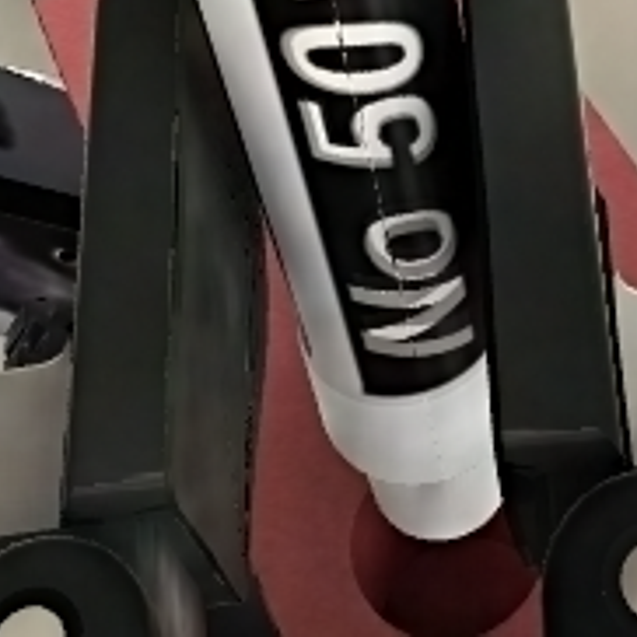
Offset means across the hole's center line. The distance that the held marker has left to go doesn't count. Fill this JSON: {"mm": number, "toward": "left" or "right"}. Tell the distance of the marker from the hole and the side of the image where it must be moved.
{"mm": 1, "toward": "left"}
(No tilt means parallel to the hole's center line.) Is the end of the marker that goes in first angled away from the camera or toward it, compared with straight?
toward
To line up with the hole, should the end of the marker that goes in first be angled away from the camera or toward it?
away
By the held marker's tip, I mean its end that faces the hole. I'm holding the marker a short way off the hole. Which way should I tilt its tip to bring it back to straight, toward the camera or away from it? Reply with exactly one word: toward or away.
away
